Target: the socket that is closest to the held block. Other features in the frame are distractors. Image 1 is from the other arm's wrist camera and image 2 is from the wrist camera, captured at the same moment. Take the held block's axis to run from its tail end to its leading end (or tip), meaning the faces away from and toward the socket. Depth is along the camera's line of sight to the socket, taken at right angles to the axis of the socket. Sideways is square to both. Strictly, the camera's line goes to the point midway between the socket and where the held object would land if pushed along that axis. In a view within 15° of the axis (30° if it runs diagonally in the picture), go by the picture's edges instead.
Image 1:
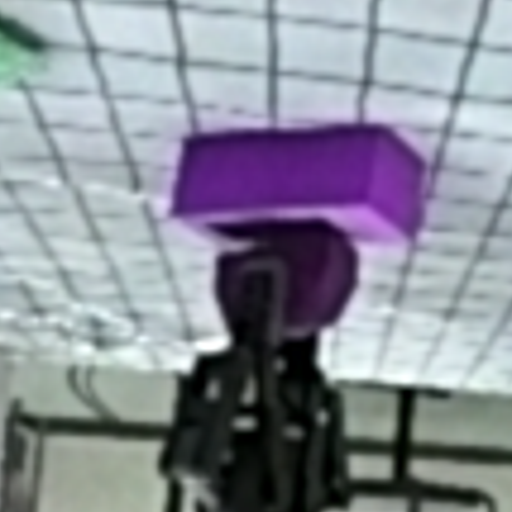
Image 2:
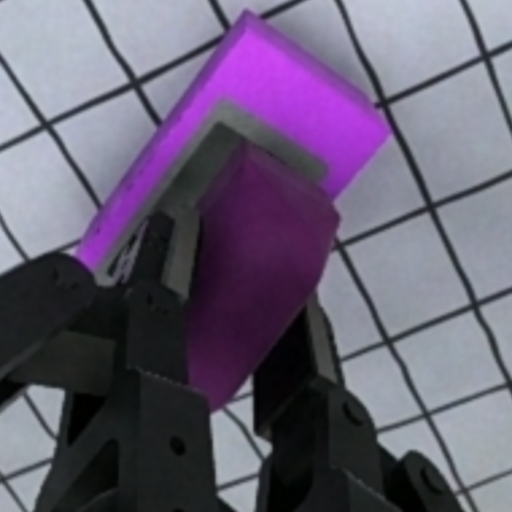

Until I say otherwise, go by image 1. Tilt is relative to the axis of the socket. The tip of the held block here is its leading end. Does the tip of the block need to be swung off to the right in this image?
Yes.
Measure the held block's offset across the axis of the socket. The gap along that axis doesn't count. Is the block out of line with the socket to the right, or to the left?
right
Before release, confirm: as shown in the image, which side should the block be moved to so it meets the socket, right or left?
Left
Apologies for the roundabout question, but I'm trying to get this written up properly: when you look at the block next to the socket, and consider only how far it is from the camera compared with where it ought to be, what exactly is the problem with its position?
It's too far from the camera
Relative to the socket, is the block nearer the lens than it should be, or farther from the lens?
Farther
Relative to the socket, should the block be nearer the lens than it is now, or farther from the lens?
Nearer
